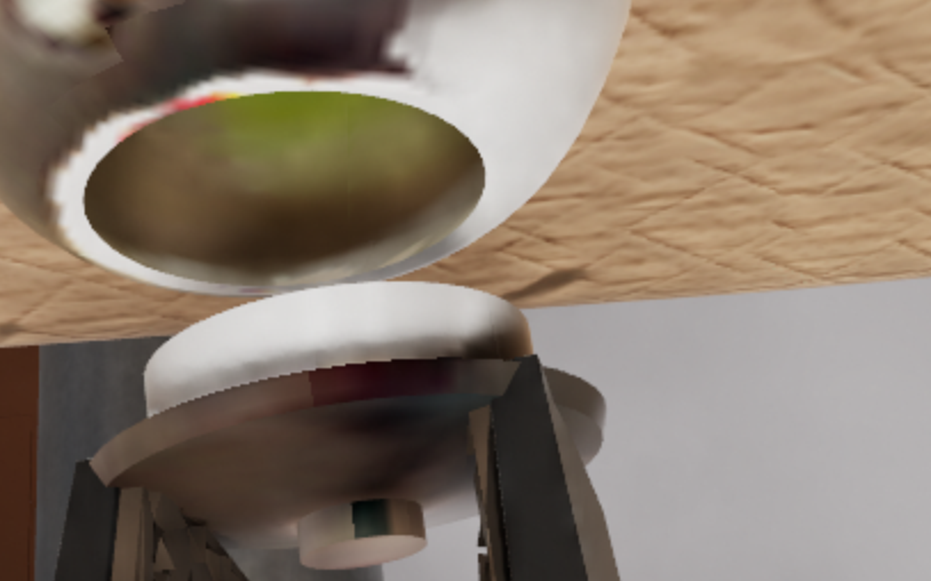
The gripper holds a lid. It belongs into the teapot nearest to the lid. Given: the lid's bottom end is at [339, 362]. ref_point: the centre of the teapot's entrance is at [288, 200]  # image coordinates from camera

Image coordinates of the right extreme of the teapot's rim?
[486, 183]
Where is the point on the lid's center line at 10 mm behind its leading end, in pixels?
[353, 468]
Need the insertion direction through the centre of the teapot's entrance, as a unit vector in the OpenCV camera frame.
[-0.11, -0.87, 0.48]
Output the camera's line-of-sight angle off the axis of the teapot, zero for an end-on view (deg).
61
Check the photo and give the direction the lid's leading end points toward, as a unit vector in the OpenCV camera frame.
[-0.15, -0.88, 0.45]
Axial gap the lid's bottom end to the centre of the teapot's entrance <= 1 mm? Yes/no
No
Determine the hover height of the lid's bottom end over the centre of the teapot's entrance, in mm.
18.4
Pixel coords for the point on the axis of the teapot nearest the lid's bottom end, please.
[301, 374]
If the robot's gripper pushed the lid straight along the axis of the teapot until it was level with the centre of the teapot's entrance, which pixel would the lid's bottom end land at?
[323, 186]
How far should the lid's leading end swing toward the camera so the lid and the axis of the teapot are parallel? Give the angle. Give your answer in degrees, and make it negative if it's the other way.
-1
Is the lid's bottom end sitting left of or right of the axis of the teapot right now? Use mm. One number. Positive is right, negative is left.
3.6
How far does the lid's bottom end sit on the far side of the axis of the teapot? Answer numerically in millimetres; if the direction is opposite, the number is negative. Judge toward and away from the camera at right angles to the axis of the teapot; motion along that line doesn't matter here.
-2.1
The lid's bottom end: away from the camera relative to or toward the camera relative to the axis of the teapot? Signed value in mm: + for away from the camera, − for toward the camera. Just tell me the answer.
-2.1
